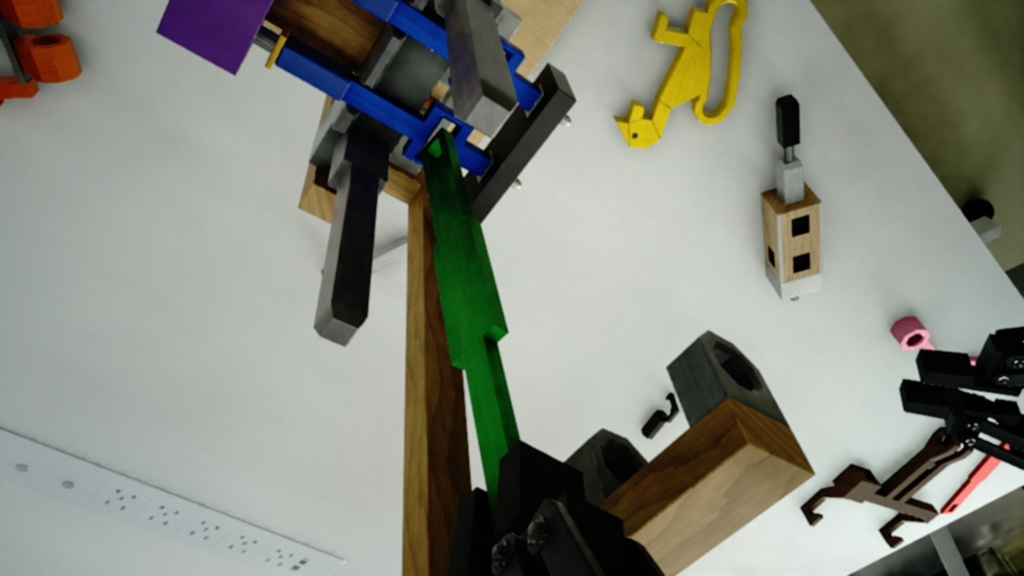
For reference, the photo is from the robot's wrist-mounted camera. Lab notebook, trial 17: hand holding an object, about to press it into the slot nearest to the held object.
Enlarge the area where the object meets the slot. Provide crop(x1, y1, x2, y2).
crop(380, 60, 510, 190)
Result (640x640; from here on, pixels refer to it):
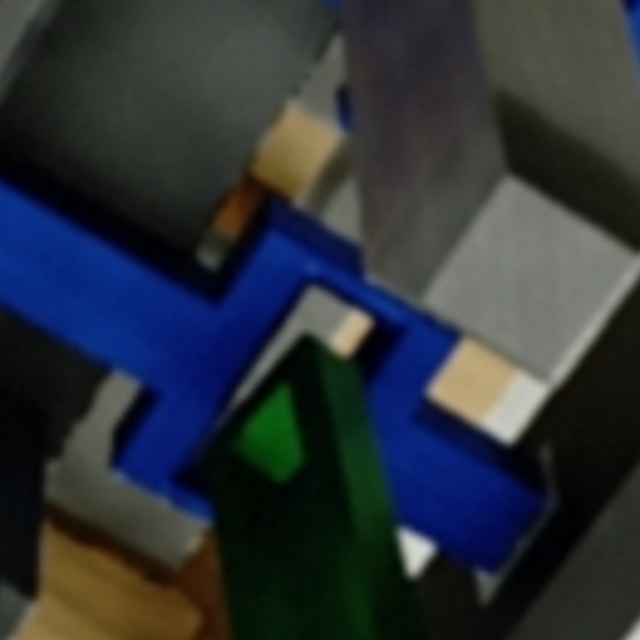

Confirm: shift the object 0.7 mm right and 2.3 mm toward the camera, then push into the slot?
No. That move goes the wrong way. Tilt the object's back end 4.5 degrees left and 3.5 degrees toward the camera, pivoting on its leading end. Twist it 7.4 degrees counterclockwise, as seen from its back end. Shift the object 0.7 mm right and 2.3 mm away from the camera. Then guide it straight in.

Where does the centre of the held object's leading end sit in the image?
(274, 382)

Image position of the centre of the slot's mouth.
(285, 406)

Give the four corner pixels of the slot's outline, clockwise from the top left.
(309, 281), (396, 332), (263, 525), (178, 478)

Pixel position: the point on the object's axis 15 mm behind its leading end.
(297, 493)

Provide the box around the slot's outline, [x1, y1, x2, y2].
[178, 281, 396, 525]

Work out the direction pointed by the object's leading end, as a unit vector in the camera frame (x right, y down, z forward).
[-0.18, -0.65, 0.74]

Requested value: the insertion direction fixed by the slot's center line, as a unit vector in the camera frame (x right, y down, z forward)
[-0.11, -0.61, 0.78]

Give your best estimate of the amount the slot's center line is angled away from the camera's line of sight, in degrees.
26.1

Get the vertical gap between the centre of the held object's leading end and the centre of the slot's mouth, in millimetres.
0.9

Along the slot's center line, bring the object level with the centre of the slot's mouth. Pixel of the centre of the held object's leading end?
(274, 377)

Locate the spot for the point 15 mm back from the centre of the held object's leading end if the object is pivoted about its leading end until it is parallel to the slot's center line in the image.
(279, 482)

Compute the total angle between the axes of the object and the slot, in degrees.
5.7
